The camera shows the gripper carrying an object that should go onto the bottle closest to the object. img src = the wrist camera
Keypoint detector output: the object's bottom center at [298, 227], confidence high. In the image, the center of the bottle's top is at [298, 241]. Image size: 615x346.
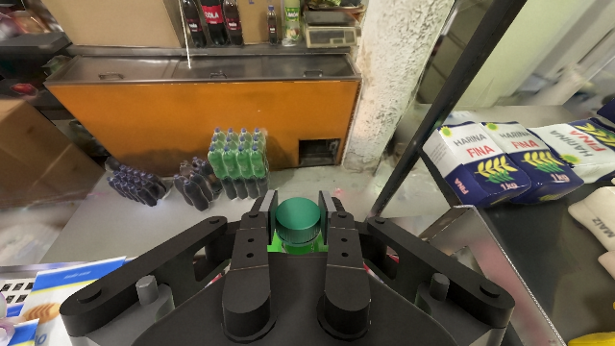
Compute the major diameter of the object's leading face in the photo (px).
44 px
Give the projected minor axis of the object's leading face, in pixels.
35 px
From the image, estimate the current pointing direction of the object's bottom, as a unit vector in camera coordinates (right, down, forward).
[-0.03, 0.82, 0.57]
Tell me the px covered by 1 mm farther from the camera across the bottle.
1.3
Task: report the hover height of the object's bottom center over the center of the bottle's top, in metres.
0.014 m
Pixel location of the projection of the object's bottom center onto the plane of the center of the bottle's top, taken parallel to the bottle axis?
[297, 236]
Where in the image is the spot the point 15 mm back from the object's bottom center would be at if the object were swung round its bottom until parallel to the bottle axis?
[298, 217]
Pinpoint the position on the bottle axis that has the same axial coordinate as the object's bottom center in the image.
[298, 232]
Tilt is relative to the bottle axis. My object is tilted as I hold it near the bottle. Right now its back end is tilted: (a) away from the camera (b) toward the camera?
a
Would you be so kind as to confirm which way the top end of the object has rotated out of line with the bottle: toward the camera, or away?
Away
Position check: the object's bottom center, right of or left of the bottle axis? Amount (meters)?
Left, 0.001 m
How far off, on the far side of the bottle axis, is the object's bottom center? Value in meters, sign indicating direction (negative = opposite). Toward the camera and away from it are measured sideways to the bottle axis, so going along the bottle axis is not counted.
0.004
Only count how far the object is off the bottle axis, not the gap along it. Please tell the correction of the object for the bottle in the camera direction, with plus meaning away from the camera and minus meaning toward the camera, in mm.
-4 mm
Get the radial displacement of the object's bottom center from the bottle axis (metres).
0.004 m
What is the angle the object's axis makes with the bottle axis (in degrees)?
16 deg
